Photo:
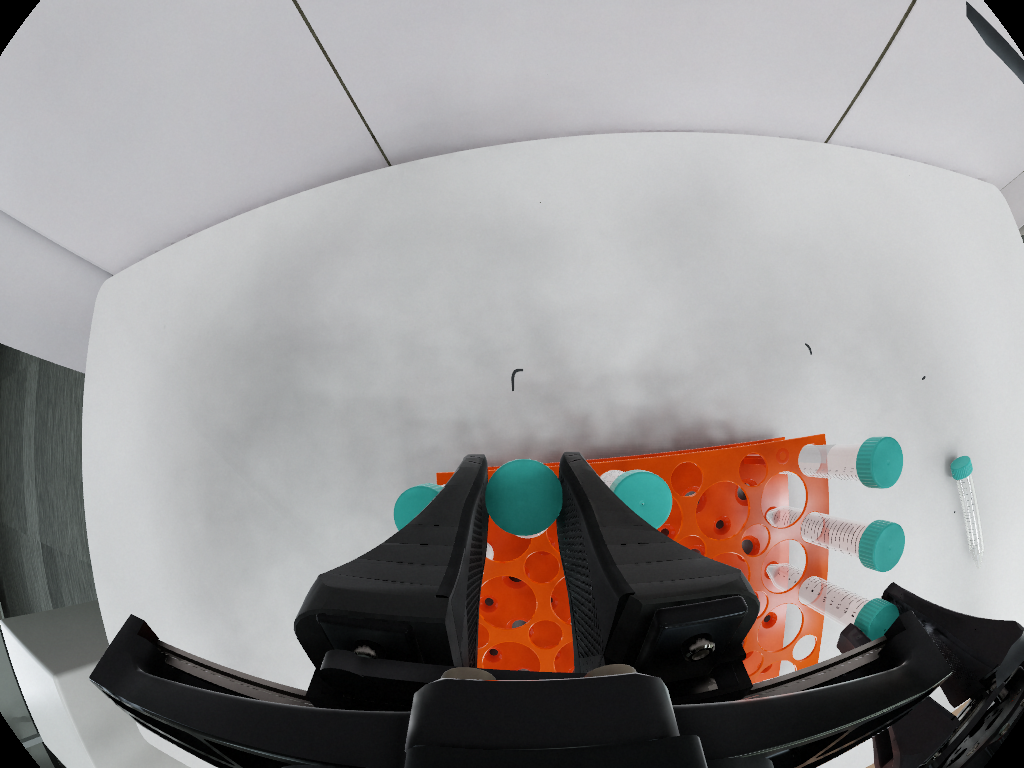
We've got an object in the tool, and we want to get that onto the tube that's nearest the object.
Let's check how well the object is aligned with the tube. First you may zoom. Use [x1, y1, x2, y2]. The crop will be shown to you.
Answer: [460, 440, 610, 590]
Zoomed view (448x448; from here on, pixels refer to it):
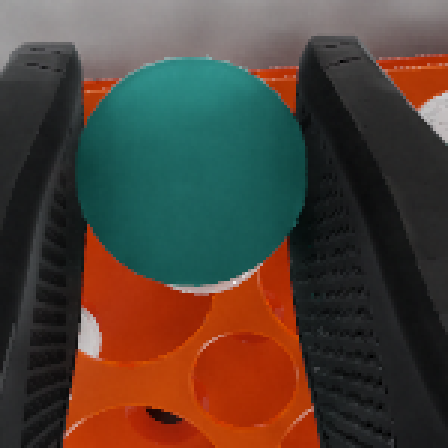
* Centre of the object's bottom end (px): [189, 165]
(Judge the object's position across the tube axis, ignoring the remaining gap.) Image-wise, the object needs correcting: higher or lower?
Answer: Lower
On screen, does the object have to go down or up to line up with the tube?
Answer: Down
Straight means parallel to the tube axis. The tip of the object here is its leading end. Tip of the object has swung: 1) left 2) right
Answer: 1
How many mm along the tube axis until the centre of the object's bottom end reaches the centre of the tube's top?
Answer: Hard to tell when looking along the axis: about 3 to 18 mm. A side view would settle it.
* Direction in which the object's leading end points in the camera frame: [0.00, 0.20, 0.98]
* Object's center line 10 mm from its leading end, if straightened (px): [180, 177]
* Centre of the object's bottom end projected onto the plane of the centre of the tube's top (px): [200, 150]
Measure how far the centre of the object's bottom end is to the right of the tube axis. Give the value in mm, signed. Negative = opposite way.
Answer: 0.0
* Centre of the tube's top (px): [200, 220]
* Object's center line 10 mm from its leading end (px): [191, 172]
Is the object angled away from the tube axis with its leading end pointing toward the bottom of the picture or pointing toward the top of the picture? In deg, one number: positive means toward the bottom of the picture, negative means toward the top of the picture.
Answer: 3
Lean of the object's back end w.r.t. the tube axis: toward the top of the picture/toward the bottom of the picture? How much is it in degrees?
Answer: 3° up
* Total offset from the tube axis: 7.8 mm
